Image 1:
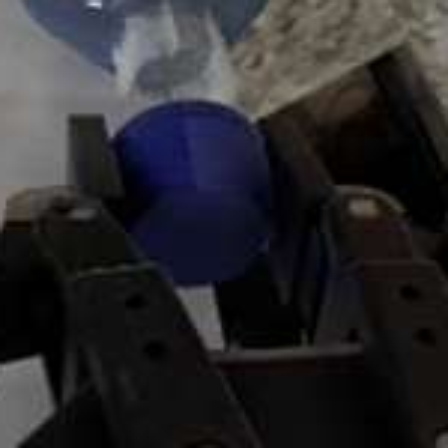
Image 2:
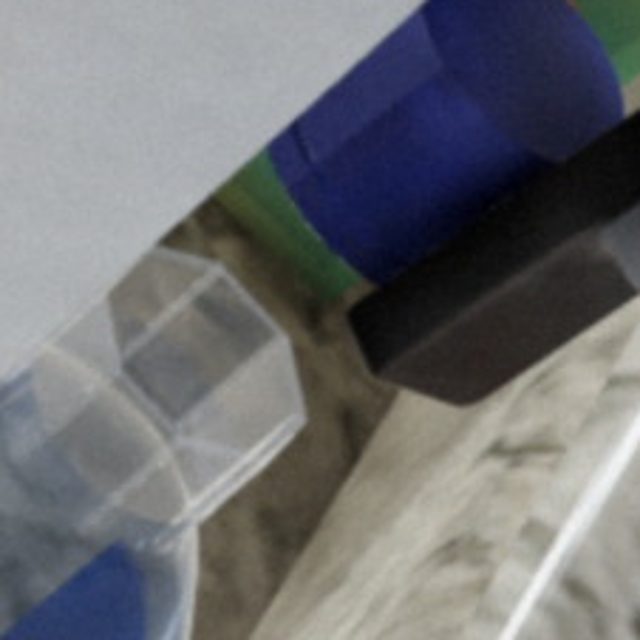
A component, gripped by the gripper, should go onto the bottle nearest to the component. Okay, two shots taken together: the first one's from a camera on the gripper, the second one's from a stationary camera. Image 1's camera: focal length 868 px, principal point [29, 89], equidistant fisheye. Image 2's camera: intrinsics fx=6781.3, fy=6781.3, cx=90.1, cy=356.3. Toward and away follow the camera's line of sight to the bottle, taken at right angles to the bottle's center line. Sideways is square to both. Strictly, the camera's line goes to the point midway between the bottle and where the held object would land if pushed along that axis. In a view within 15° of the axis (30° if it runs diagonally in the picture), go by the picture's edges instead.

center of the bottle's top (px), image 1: [179, 90]
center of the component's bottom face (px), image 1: [183, 161]
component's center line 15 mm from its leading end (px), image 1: [193, 216]
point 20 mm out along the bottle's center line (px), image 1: [193, 153]
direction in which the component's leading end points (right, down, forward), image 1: [0.01, -0.60, 0.80]
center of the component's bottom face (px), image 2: [379, 179]
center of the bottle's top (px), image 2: [201, 353]
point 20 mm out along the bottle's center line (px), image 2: [324, 245]
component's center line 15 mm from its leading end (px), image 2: [479, 93]
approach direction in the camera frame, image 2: [-0.58, 0.52, 0.63]
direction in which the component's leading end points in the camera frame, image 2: [-0.61, 0.53, 0.59]
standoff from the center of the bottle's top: 26.5 mm
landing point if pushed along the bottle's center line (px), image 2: [217, 323]
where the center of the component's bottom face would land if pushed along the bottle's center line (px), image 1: [166, 76]
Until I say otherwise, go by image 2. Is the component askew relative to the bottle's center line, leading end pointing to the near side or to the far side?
near side
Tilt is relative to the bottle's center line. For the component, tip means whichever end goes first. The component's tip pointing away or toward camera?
toward
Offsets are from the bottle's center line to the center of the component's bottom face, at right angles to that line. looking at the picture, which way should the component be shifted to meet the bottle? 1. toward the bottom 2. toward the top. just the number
1
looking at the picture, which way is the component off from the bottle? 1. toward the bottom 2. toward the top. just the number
2
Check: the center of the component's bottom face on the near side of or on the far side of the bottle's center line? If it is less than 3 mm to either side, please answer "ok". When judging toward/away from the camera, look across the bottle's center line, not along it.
far side
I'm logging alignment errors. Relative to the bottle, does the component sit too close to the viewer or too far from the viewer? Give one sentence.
It sits too far from the viewer.
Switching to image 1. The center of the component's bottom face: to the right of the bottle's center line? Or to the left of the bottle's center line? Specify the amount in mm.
2.3 mm left
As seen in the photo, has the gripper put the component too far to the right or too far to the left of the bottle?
It has put it too far to the left.
